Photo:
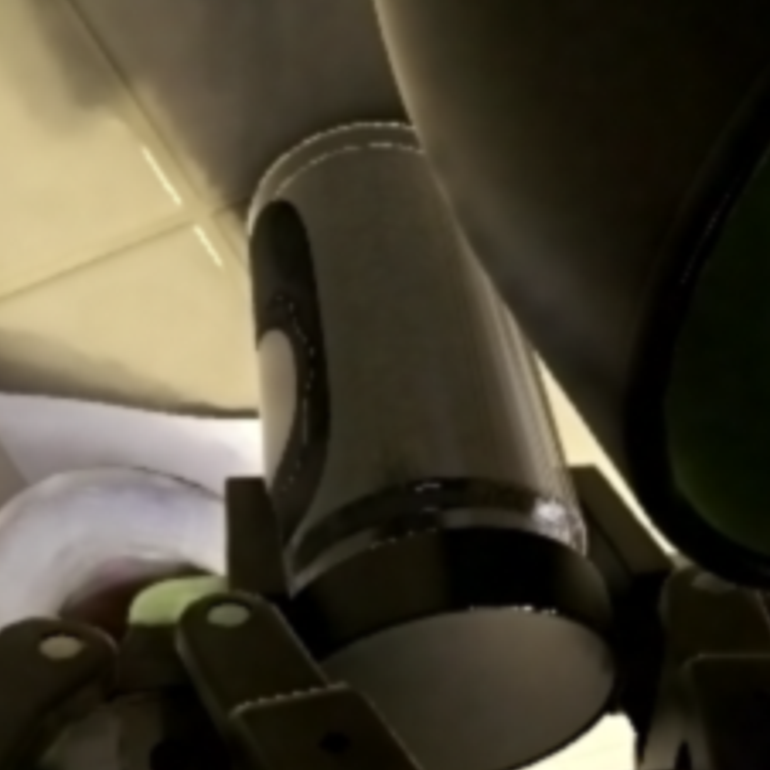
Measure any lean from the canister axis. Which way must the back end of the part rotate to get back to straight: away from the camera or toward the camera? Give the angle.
Away from the camera, 7°
